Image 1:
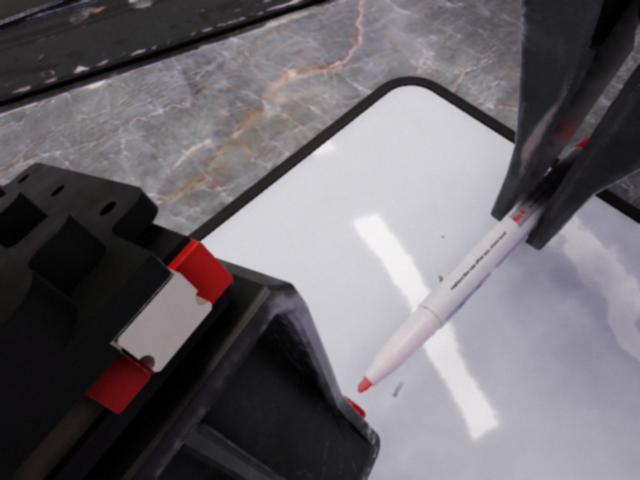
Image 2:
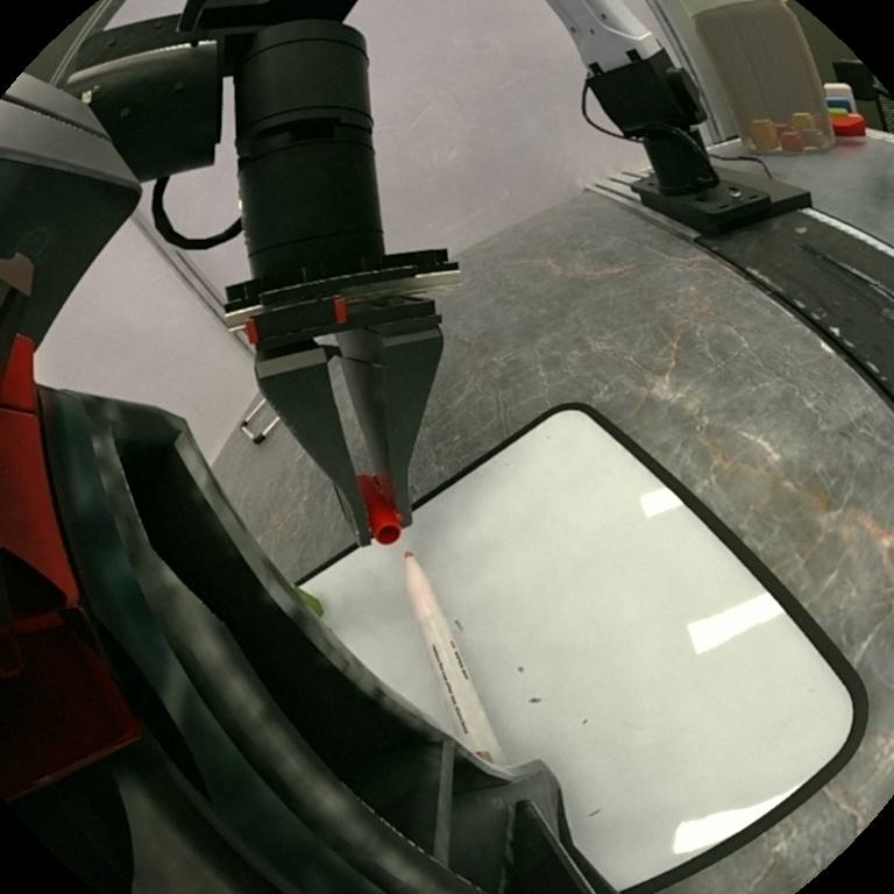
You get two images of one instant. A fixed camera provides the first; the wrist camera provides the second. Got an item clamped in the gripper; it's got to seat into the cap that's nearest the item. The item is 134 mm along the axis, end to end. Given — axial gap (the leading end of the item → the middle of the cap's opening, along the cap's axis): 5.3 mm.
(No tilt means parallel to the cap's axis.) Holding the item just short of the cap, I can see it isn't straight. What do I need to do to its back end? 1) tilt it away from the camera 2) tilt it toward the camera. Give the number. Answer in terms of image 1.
2
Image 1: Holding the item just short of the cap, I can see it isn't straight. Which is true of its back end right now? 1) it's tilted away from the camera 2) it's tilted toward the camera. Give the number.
1
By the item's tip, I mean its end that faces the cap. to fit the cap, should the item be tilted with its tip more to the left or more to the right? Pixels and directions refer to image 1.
right
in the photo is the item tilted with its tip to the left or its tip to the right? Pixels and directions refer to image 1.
left
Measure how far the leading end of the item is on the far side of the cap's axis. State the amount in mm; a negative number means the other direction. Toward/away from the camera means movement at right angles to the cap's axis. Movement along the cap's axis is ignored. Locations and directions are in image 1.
8.0
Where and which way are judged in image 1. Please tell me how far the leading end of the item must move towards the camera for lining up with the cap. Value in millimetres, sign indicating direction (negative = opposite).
8.0
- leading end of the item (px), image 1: (358, 391)
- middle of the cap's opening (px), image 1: (350, 403)
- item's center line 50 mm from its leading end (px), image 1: (462, 282)
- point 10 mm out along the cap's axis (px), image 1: (370, 373)
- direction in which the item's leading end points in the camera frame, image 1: [-0.71, 0.61, -0.35]
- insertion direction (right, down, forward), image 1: [-0.58, 0.72, -0.37]
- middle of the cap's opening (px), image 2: (388, 534)
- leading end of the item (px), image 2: (407, 551)
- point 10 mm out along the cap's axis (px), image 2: (396, 550)
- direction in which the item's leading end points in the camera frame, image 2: [-0.31, -0.54, 0.78]
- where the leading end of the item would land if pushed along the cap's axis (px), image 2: (402, 543)
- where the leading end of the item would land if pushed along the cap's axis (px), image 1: (348, 407)
